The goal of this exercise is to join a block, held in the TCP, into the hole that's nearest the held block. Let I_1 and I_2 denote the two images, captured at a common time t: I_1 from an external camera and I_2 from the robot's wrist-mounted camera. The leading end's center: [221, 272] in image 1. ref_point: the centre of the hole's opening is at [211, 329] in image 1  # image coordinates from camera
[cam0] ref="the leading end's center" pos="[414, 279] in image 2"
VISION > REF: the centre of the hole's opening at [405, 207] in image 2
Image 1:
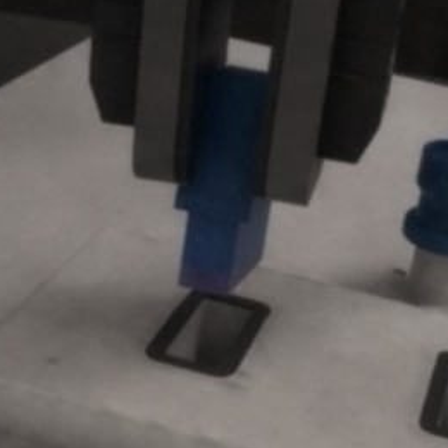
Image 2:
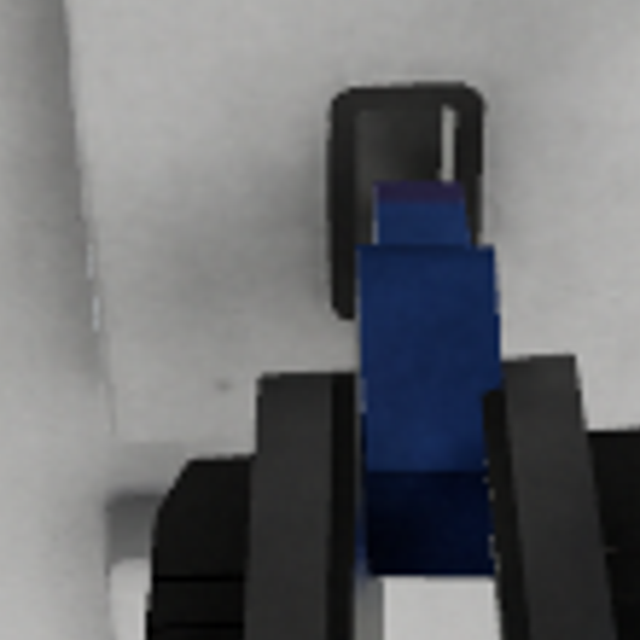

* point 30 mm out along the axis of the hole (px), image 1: [246, 119]
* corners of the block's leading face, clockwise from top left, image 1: [177, 286], [216, 250], [261, 260], [226, 297]
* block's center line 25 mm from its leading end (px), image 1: [250, 88]
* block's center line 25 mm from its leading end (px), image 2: [431, 505]
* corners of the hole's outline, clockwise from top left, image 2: [355, 109], [457, 106], [450, 298], [356, 302]
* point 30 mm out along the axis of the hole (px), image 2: [435, 493]
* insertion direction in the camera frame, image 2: [-0.11, -0.66, 0.74]
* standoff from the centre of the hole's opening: 8.4 mm
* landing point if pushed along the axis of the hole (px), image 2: [406, 207]
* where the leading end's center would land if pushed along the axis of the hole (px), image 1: [212, 329]
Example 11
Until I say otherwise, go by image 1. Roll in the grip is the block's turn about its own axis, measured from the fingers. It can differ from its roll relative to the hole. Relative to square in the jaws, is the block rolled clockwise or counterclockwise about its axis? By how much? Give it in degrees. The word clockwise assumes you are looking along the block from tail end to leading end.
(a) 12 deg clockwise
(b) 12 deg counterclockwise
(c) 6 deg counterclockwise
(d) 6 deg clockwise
d
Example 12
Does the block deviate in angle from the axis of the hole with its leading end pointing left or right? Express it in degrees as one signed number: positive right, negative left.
1
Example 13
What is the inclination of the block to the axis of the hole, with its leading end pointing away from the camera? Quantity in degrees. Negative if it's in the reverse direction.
-6
